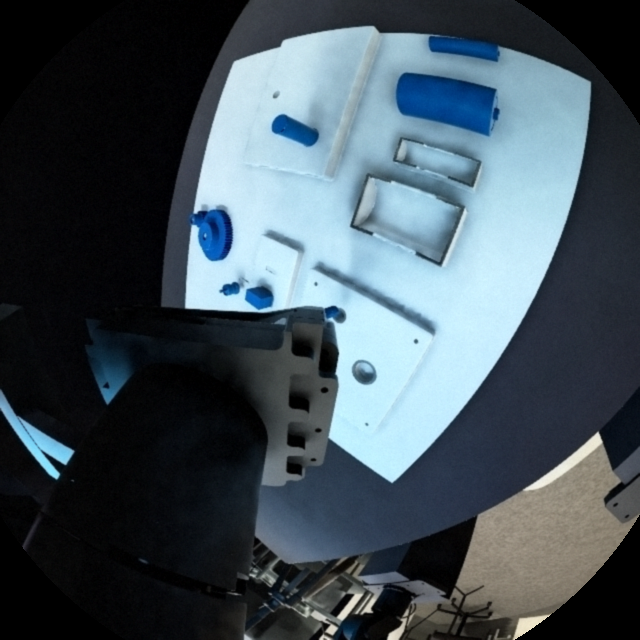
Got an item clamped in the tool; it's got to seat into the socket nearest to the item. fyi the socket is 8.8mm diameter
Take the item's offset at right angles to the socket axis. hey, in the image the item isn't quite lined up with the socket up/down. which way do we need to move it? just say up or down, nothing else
down
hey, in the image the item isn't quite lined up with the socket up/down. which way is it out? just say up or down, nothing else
up
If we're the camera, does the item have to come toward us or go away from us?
away from us
